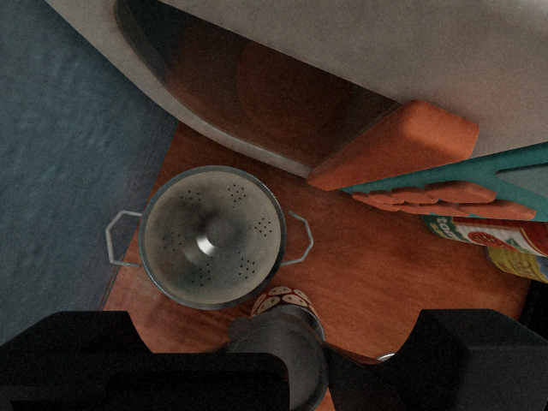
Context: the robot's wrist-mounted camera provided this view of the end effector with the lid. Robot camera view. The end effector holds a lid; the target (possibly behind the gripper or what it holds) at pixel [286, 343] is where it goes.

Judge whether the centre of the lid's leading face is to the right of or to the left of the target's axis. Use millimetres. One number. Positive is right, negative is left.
-9.8

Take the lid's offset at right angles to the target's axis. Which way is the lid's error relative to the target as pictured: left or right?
Left

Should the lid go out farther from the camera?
Yes

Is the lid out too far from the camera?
No

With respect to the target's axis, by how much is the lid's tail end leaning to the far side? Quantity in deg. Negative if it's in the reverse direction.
0

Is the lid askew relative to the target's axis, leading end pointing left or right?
Right

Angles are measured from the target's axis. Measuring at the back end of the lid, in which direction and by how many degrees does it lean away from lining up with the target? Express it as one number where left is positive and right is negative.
+4°

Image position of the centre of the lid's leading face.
x=275, y=360

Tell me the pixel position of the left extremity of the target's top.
x=247, y=349

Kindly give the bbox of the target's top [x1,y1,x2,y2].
[247, 304, 325, 382]

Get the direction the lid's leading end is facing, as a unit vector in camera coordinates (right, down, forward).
[0.02, -0.02, 1.00]

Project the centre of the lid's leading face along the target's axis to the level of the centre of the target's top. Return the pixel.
x=273, y=335
